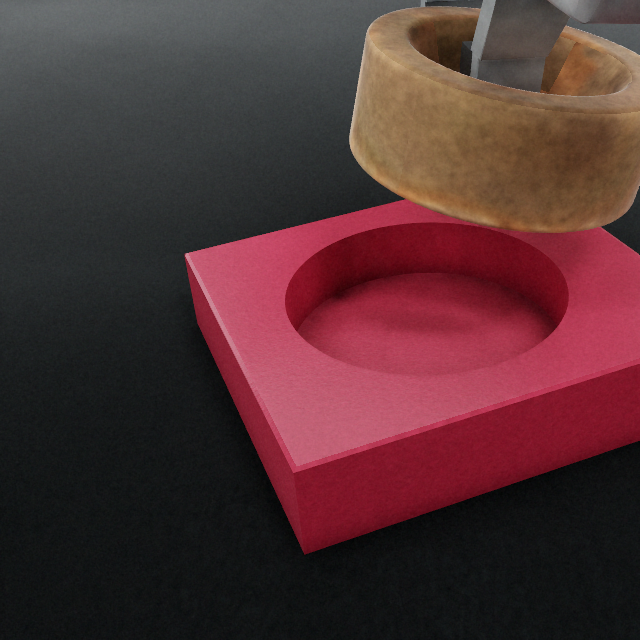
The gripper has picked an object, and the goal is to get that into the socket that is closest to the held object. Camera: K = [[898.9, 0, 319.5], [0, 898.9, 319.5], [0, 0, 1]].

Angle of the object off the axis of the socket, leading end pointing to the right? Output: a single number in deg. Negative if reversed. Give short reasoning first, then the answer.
Leading end at [489, 164]
20 mm back along its center line: [507, 94]
If it were straight, that would be at [491, 93]
The difference has a component of 16.8 px to the right
At about 3.91 px/mm, that's 16.8 / 3.91 = 4.3 mm
Its back end leans asin(4.3 / 20) = 12° that way, so its leading end points to the left
=> -12
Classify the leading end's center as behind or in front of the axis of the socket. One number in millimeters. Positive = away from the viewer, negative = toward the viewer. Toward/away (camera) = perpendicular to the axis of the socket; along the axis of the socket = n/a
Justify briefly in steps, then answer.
Leading end at [489, 164], socket at [424, 289]
Gap along the axis ≈ 30.9 mm
Pushed straight in, it lands at [486, 262]
Its miss has a component of 26.9 px away from the viewer
Scale that way ≈ 1.83 px/mm
Offset = 26.9 / 1.83 = 14.7 mm
=> 14.7
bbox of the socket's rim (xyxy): [285, 222, 568, 375]
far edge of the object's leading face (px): [484, 113]
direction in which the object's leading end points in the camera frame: [-0.13, 0.82, 0.56]
